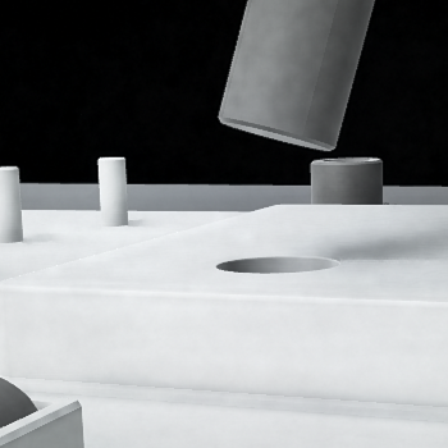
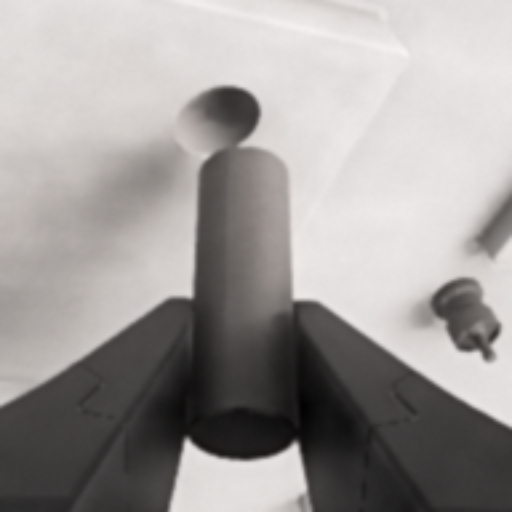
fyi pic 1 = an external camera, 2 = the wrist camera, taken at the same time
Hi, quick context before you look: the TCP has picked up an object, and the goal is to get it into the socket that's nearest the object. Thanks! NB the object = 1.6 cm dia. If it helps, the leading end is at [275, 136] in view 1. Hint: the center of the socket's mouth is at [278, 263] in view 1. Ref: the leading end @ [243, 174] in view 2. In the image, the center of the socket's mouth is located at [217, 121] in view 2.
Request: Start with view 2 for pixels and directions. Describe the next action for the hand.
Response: Tilt the object's tail end 17 deg to the right, pivoting on its leading end. Move the object 0.7 mm to the left and 2.3 mm further from the camera. Then slide it straight in.
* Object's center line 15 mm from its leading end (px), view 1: [305, 23]
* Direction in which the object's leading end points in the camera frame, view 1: [-0.25, 0.96, 0.13]
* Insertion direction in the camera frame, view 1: [0.03, 0.97, 0.22]
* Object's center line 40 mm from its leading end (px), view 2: [242, 379]
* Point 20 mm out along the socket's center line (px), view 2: [247, 195]
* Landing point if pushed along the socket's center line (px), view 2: [217, 111]
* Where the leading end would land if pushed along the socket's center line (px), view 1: [279, 266]
